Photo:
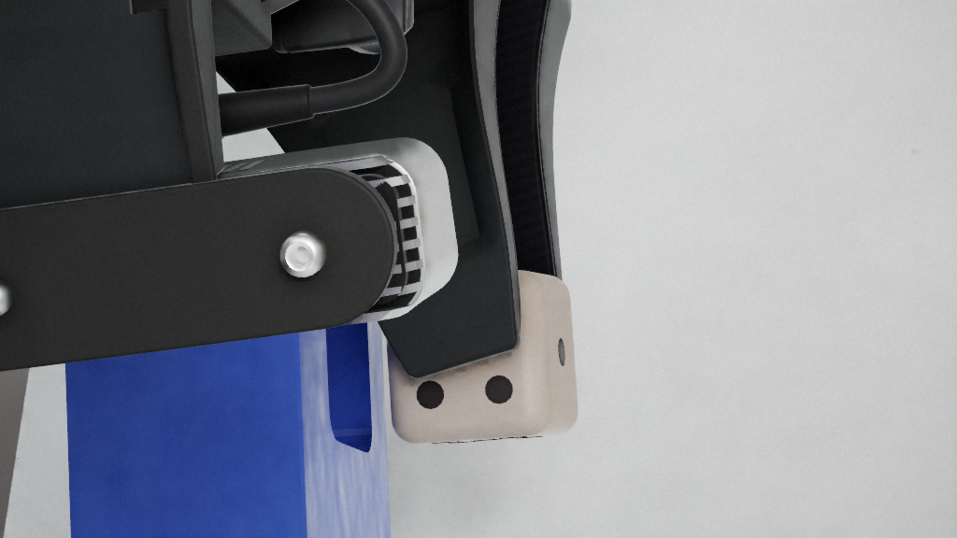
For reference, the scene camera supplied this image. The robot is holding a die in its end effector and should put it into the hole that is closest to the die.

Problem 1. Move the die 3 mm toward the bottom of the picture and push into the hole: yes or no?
No. That move goes the wrong way. Tilt the die's rear end 3° further from the camera, pivoting on its leading end. Roll it 5° clockwise, as seen from its rear end. Shift the die 3 mm toward the top of the picture. Then guide it straight in.

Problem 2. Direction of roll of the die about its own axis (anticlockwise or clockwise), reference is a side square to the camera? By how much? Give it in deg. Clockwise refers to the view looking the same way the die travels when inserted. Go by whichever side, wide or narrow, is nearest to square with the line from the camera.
2° clockwise

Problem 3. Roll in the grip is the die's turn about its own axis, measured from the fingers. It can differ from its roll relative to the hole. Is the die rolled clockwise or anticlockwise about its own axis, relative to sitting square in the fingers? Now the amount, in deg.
2° anticlockwise

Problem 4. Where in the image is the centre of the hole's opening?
(348, 352)

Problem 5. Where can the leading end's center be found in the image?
(403, 364)

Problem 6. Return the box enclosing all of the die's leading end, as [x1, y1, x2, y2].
[378, 287, 427, 438]

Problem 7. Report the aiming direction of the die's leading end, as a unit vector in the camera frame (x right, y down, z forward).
[-0.97, 0.08, 0.24]

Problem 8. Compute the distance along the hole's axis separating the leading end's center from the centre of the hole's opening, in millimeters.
10

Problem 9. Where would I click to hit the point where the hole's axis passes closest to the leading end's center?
(401, 348)

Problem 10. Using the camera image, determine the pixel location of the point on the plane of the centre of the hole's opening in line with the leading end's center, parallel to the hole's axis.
(350, 368)

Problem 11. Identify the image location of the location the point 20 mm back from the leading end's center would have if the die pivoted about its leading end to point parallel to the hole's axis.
(509, 356)

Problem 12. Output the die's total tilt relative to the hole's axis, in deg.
3
